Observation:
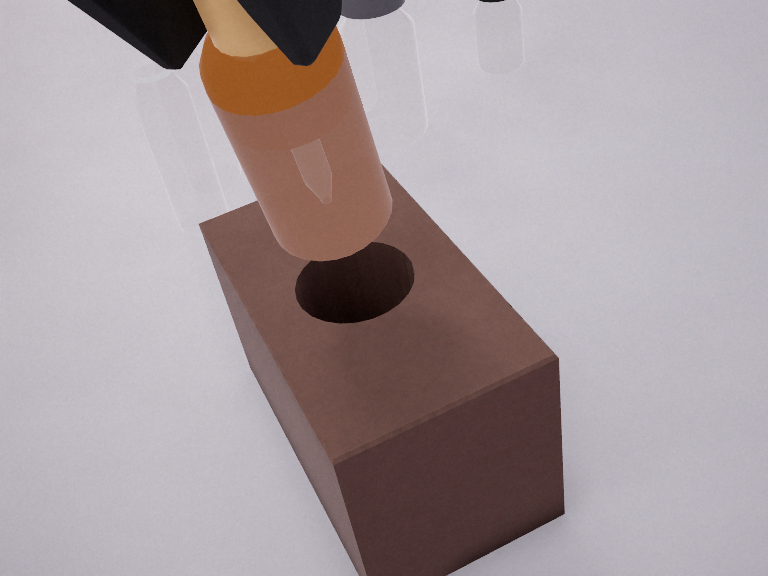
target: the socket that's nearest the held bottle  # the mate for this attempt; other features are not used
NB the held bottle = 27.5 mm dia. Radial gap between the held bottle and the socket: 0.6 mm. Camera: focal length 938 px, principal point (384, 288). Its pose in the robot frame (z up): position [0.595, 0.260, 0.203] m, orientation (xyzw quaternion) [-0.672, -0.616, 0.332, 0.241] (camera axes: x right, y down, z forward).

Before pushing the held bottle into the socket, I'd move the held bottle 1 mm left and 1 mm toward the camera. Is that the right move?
No. That move goes the wrong way. Tilt the held bottle's upper end 6° right and 8° away from the camera, pivoting on its lower end. Move the held bottle 1 mm right and 1 mm toward the camera. Then slide it straight in.
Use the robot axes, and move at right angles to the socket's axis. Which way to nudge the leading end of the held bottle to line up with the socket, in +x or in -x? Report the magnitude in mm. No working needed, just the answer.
1 mm +x
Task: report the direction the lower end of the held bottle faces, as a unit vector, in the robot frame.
[-0.16, 0.08, -0.98]
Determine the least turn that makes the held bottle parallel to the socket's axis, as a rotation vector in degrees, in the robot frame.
[-4, -9, 0]
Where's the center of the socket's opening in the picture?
(354, 280)
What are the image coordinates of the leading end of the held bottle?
(333, 217)
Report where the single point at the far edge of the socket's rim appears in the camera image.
(345, 243)
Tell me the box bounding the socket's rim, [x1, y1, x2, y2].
[294, 241, 414, 323]
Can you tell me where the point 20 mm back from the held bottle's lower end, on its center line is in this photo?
(308, 153)
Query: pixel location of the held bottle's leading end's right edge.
(392, 199)
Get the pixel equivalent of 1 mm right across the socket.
4.2
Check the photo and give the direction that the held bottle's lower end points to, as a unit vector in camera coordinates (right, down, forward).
[0.22, 0.61, 0.76]
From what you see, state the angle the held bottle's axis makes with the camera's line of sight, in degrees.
45
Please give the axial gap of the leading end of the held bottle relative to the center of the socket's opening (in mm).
19
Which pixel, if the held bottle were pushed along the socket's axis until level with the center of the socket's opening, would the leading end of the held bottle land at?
(348, 278)
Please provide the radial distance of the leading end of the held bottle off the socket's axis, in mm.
2
